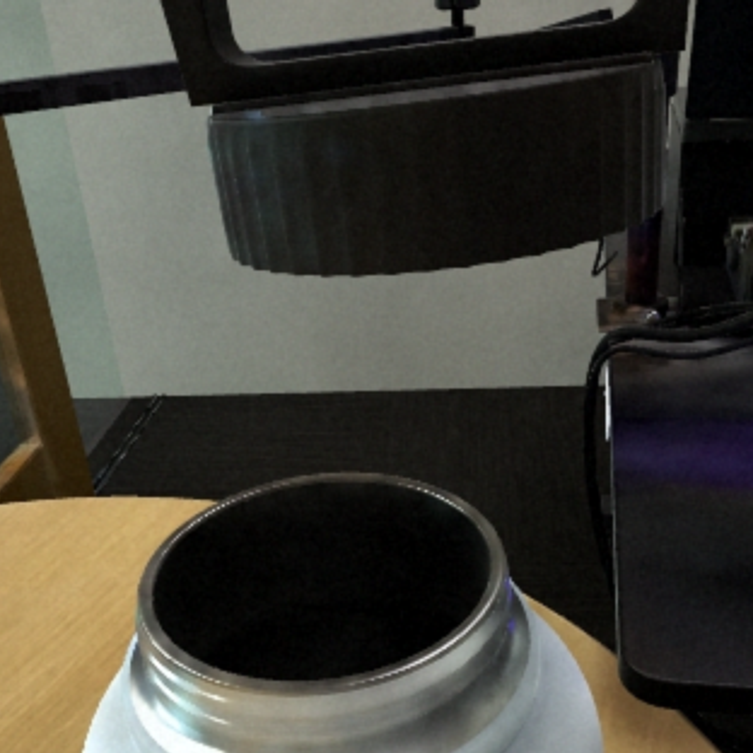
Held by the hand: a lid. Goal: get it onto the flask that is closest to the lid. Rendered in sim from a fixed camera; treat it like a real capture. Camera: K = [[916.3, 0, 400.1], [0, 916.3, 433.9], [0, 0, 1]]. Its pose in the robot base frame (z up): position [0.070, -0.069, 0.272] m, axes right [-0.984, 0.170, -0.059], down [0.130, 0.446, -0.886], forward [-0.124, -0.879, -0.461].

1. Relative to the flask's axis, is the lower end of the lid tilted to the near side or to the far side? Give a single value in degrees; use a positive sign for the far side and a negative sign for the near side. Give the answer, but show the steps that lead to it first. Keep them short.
If it were straight, the lid would be seen about 75° from end-on
It's seen about 80° from end-on
Its top leans 80 - 75 = 5° to the far side, so its lower end points to the near side
=> -5
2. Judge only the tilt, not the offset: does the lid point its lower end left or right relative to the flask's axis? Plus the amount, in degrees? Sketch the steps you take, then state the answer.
Lower end at (442, 221)
30 mm back along its center line: (421, 17)
If it were straight, that would be at (434, 16)
The difference has a component of 12.5 px left
At about 6.83 px/mm, that's 12.5 / 6.83 = 1.8 mm
Its top leans asin(1.8 / 30) = 3° that way, so its lower end points right
=> Right, 3 degrees
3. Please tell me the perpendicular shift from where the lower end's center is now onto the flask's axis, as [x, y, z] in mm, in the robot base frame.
[25.8, 22.7, 0.0]
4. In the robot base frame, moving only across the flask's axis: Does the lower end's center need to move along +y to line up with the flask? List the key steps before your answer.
Move right ≈ -22.8 mm, along [-0.99, 0.12, 0.00]
Move to the far side ≈ -25.7 mm, along [-0.12, -0.99, 0.00]
y: -22.8 × 0.12 + -25.7 × -0.99 = 22.7 mm
=> Yes
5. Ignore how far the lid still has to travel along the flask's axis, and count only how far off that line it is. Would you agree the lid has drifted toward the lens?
No
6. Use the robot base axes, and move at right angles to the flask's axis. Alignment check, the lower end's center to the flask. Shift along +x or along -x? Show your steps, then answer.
Move right ≈ -22.8 mm, along [-0.99, 0.12, 0.00]
Move to the far side ≈ -25.7 mm, along [-0.12, -0.99, 0.00]
x: -22.8 × -0.99 + -25.7 × -0.12 = 25.7 mm
=> +x
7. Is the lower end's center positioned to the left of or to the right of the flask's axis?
Right
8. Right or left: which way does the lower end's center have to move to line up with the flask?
Left
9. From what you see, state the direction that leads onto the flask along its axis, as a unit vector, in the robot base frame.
[0.00, 0.00, -1.00]
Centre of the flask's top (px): (323, 561)
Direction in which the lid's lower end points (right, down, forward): [0.12, 0.91, 0.39]
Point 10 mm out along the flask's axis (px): (317, 508)
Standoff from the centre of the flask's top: 46.0 mm
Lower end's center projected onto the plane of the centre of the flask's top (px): (452, 470)
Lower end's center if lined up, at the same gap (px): (290, 281)
